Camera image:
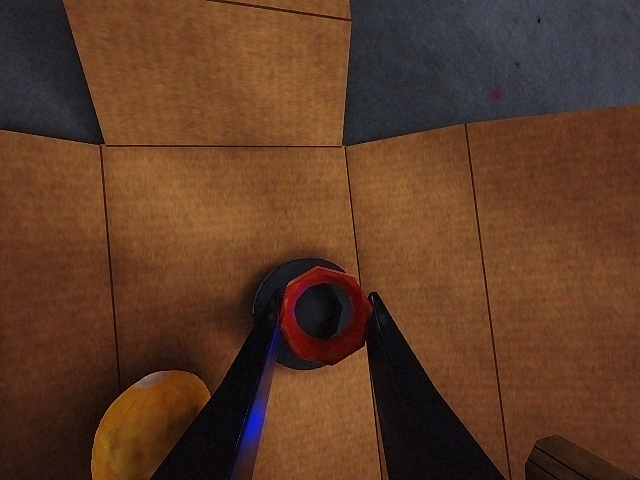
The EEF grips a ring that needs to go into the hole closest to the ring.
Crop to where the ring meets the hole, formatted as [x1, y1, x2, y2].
[240, 180, 410, 350]
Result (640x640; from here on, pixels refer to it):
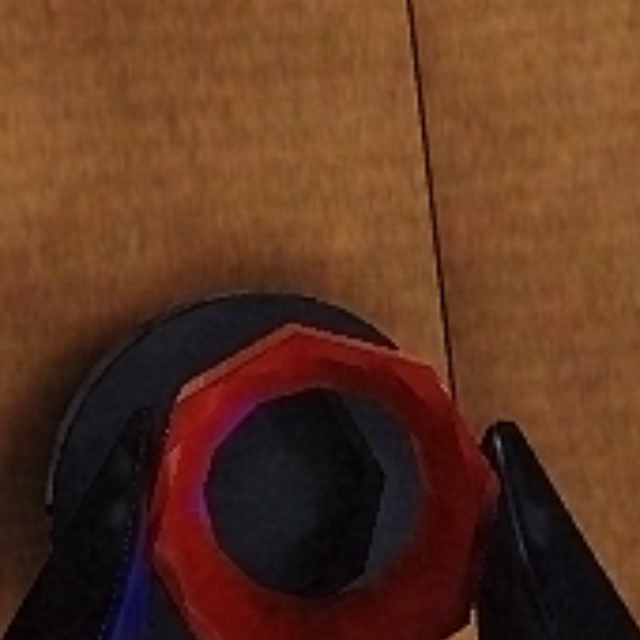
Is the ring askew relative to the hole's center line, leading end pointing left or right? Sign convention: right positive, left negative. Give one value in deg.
+13
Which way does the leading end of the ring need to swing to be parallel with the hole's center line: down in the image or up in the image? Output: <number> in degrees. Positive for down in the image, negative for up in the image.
+2
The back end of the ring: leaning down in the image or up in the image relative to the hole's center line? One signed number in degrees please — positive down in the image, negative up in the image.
+2
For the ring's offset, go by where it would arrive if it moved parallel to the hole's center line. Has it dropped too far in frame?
No
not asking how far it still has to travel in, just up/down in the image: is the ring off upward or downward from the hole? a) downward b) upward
b
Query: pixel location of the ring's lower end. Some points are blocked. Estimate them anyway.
[311, 481]
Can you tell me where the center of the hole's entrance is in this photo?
[265, 501]
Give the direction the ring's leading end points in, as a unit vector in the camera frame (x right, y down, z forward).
[-0.06, 0.04, 1.00]
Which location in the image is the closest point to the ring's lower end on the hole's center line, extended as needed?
[336, 559]
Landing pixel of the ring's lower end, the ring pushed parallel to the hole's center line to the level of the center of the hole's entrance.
[246, 440]
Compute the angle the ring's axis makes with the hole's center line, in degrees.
13°
